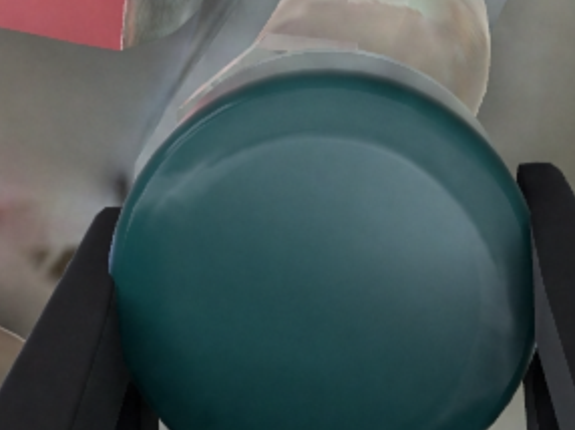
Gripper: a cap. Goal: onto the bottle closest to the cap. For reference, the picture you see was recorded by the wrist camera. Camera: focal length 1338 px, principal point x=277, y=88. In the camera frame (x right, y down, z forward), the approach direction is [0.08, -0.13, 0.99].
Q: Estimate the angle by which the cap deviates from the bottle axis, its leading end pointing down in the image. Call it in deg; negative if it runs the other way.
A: 0.3
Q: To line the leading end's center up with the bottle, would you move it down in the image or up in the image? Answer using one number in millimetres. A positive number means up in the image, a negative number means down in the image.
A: 0.6
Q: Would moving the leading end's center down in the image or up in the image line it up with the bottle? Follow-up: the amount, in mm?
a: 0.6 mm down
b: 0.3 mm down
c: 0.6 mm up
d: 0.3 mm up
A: c
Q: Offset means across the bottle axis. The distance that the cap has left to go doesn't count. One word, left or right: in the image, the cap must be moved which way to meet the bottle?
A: left
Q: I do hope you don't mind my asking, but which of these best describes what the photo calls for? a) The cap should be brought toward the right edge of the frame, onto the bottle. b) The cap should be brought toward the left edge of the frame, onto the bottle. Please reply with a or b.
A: b
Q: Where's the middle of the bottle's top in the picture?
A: x=292, y=174
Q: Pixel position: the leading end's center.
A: x=329, y=230
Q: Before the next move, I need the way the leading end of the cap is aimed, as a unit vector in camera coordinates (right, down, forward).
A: [0.06, -0.13, 0.99]
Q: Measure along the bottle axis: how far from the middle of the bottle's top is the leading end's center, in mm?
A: Can't tell exactly when looking along the axis: about 12 to 29 mm. A side view would settle it.
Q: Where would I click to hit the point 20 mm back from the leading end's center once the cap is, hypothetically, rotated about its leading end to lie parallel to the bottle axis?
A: x=320, y=288
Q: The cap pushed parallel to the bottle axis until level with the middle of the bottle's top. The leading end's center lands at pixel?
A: x=337, y=180
